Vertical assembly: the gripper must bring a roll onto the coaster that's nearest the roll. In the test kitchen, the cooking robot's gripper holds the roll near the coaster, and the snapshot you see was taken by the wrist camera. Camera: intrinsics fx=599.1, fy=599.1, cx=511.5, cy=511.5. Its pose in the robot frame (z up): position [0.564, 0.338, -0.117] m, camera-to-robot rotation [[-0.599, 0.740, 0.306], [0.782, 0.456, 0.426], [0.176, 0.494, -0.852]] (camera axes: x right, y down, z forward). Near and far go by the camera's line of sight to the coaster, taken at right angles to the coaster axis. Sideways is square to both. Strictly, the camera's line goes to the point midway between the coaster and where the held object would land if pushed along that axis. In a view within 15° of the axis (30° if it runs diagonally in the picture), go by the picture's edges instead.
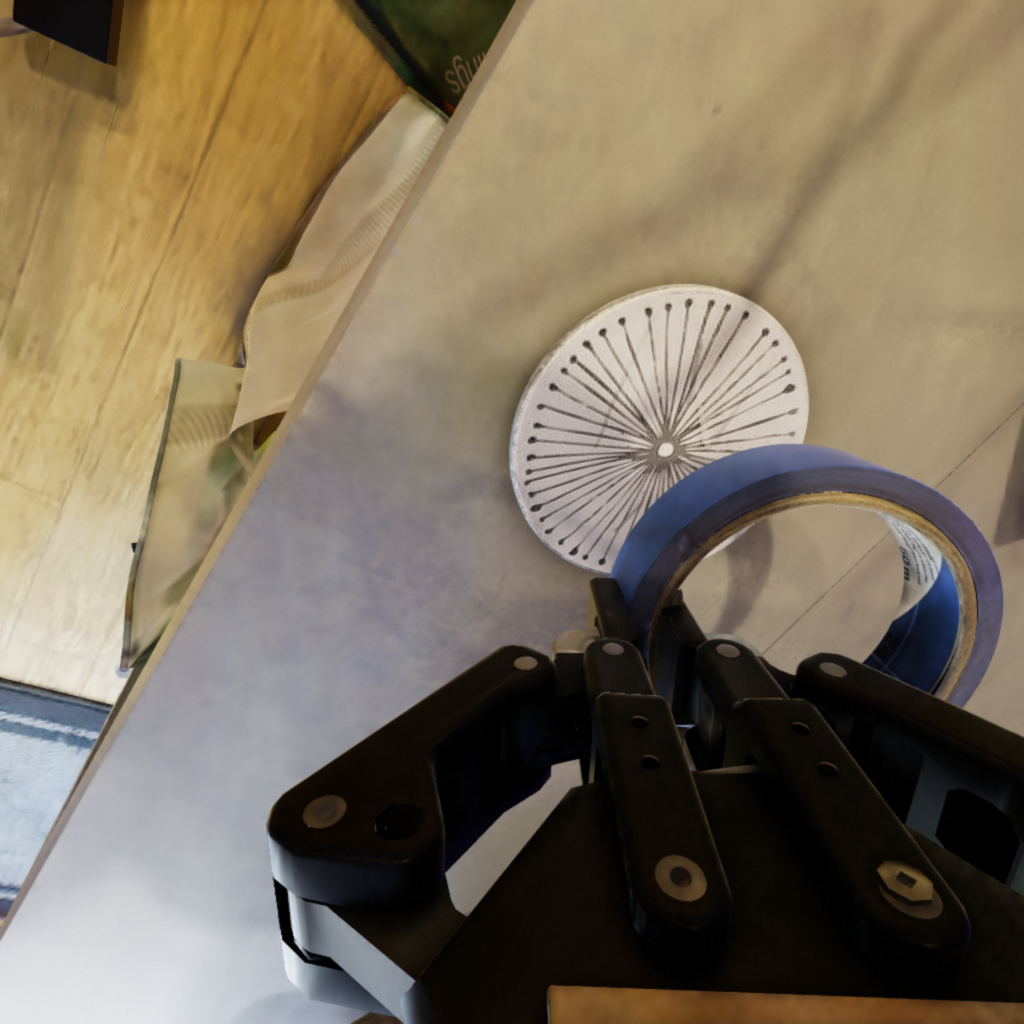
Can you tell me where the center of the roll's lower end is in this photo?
(768, 598)

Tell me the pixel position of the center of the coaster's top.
(664, 451)

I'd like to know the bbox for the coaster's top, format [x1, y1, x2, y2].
[512, 288, 809, 577]

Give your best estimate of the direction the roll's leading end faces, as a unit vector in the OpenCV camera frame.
[0.01, -0.33, 0.95]

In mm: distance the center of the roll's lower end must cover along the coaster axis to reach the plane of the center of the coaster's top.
48.8 mm

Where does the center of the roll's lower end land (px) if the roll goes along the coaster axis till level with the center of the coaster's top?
(695, 515)

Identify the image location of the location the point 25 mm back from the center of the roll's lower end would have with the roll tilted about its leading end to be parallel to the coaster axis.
(821, 659)

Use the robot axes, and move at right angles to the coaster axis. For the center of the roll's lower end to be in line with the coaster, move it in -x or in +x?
-x

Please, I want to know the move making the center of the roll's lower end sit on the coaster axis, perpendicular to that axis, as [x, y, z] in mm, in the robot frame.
[-11.6, -28.4, 0.0]

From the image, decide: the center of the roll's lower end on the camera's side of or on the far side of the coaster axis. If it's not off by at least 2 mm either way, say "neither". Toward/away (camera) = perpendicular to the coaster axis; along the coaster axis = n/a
far side

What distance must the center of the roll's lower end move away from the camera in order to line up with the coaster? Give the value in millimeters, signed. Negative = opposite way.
-29.9

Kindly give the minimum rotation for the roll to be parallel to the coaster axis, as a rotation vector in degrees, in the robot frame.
[-15, 3, 0]

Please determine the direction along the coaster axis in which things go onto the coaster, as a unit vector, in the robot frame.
[0.00, 0.00, -1.00]

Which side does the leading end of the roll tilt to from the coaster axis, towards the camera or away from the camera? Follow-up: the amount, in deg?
away, 15°

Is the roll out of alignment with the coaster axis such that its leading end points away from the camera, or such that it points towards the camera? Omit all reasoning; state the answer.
away
